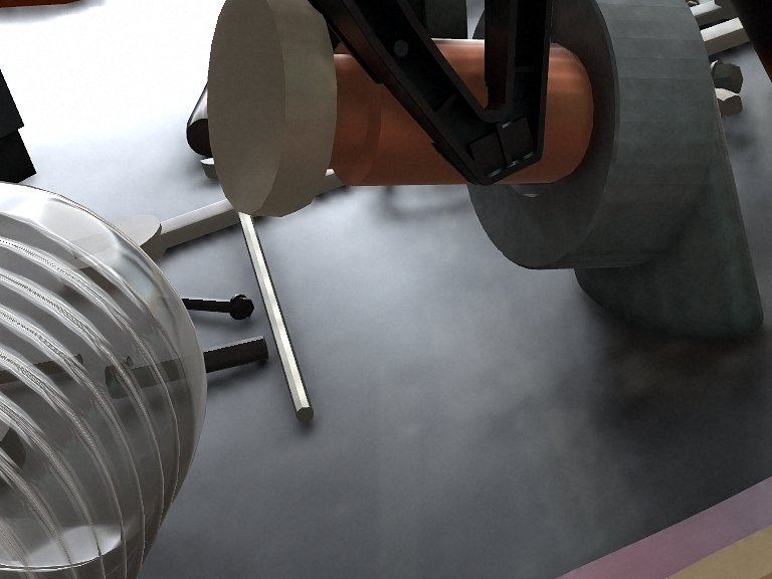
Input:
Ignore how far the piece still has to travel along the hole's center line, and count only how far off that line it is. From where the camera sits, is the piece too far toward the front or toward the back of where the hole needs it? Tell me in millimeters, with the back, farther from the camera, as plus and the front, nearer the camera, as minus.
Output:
-12 mm

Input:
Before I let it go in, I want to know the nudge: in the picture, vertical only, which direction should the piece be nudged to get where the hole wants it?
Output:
Down
